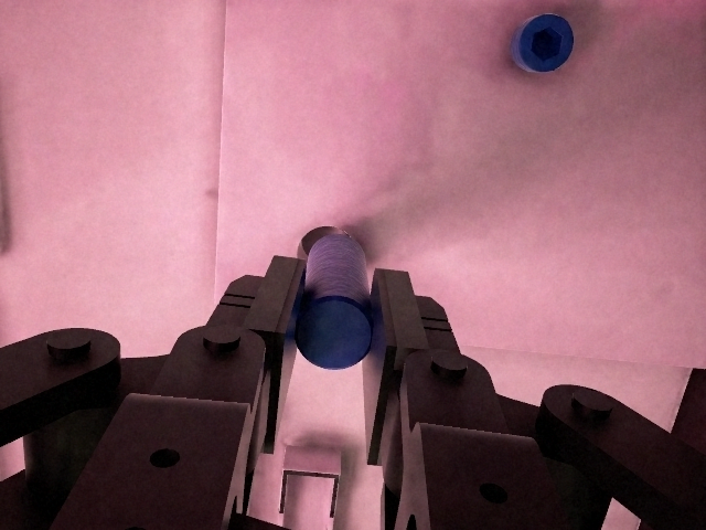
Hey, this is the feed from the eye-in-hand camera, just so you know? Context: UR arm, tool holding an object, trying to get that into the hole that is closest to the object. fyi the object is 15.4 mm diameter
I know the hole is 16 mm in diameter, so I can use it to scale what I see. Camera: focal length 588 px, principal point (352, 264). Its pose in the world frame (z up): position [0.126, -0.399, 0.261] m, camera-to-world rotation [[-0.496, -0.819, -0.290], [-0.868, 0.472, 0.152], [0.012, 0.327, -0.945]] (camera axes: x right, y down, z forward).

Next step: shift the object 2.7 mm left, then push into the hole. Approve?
No. Tilt the object's tail end 2° away from the camera, pivoting on its leading end. Then make that move, and guide it straight in.

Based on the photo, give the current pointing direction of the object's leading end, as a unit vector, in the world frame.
[-0.03, 0.02, -1.00]

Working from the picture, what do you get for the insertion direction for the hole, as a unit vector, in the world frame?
[0.00, 0.00, -1.00]

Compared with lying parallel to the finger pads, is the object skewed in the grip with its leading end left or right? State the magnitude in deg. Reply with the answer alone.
1° left

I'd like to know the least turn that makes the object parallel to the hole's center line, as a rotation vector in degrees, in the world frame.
[-1, -2, 0]

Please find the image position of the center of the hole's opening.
(327, 254)

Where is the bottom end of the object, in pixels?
(336, 260)

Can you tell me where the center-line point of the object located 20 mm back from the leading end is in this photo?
(336, 285)

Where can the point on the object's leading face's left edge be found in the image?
(308, 259)

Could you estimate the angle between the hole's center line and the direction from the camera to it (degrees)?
18

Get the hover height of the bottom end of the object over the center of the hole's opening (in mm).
3.7

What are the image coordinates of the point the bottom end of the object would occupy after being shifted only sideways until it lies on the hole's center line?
(326, 259)

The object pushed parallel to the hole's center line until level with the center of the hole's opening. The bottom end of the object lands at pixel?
(337, 256)

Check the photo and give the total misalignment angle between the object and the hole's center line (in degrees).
2
